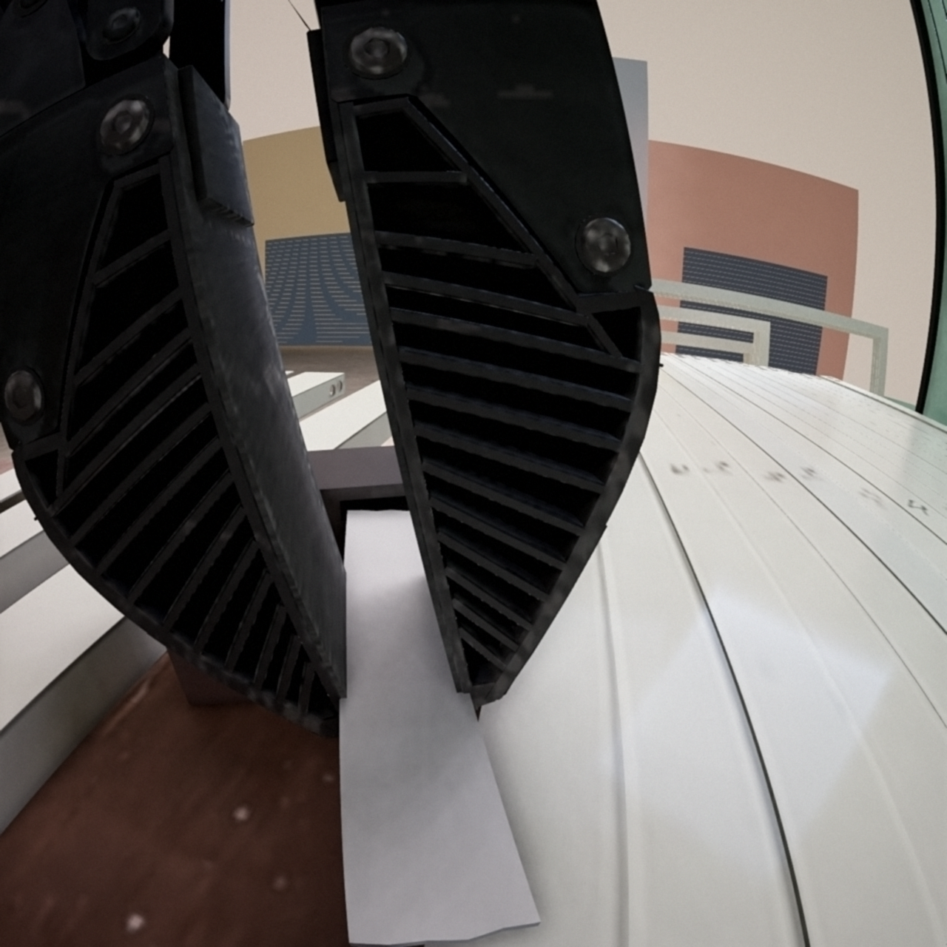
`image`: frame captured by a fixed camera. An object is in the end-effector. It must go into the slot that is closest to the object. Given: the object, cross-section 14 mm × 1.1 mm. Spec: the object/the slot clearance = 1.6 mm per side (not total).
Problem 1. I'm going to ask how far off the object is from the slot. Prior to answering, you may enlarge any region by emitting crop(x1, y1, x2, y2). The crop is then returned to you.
crop(270, 460, 500, 690)
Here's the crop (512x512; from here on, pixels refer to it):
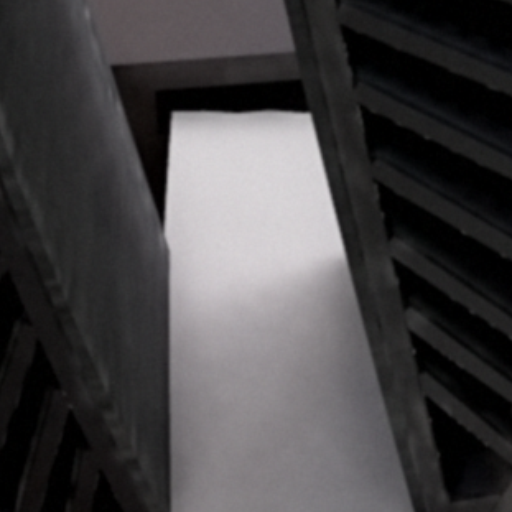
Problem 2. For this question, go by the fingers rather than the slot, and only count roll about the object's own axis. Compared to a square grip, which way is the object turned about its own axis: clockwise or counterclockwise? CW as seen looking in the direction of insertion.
clockwise
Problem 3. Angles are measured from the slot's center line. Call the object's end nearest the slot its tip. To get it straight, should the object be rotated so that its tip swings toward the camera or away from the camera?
Toward the camera
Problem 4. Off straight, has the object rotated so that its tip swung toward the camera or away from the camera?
Away from the camera
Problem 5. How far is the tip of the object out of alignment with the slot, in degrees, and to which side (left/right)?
4 degrees, right
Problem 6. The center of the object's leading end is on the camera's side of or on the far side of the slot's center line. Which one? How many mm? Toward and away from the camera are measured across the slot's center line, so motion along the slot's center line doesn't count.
0.1 mm to the far side
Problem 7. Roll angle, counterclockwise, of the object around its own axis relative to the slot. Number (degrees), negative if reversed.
-3
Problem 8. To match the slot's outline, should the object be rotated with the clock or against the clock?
against
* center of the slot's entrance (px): [253, 105]
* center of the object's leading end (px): [253, 116]
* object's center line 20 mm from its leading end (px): [265, 236]
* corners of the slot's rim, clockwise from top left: [153, 90], [349, 75], [350, 119], [157, 135]
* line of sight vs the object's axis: 25 degrees
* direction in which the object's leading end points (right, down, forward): [-0.20, -0.35, 0.92]
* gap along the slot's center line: 2.0 mm
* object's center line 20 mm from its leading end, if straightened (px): [287, 237]
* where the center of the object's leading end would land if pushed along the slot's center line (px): [251, 107]
